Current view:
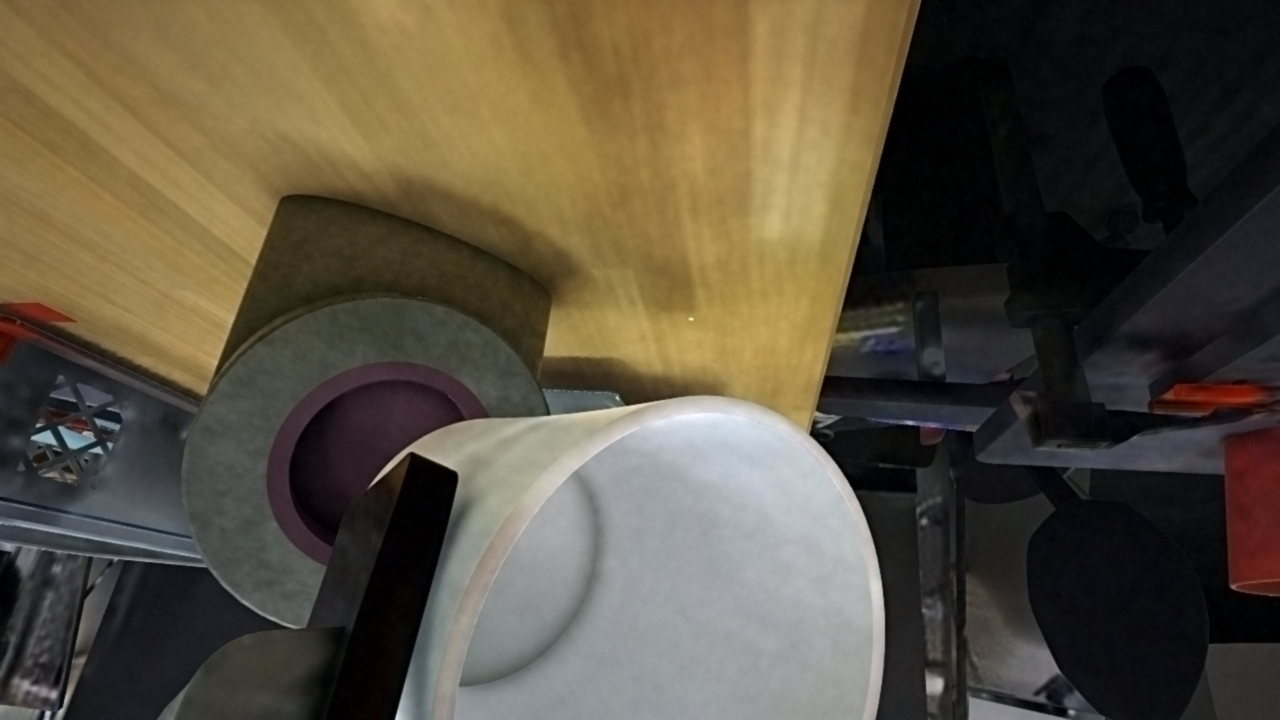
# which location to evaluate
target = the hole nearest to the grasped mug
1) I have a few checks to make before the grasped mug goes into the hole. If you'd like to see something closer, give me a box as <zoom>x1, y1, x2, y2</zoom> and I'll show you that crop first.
<zoom>70, 0, 790, 720</zoom>
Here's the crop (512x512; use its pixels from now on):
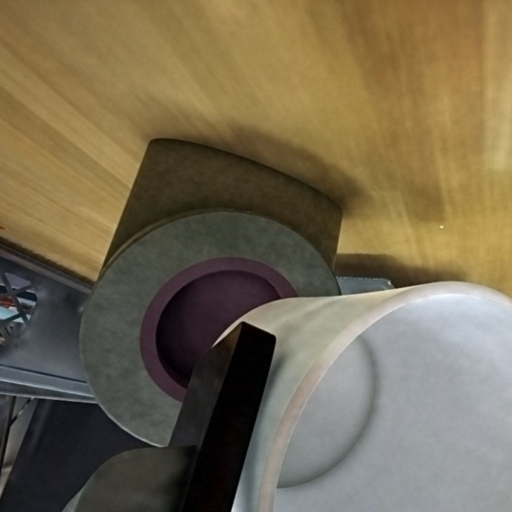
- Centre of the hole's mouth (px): (228, 333)
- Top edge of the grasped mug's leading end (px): (286, 297)
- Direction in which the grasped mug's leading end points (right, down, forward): [-0.55, 0.06, 0.84]
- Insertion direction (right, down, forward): [-0.48, -0.12, 0.87]
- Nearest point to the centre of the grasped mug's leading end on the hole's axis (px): (273, 412)
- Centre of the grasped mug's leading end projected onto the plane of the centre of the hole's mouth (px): (243, 321)
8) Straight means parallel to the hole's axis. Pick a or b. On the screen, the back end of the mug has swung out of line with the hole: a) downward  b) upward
b
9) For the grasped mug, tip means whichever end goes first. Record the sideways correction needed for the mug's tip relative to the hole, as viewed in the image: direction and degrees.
Right, 5°
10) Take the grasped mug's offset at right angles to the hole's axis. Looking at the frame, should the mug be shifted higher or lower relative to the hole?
Lower
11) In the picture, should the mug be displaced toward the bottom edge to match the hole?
Yes
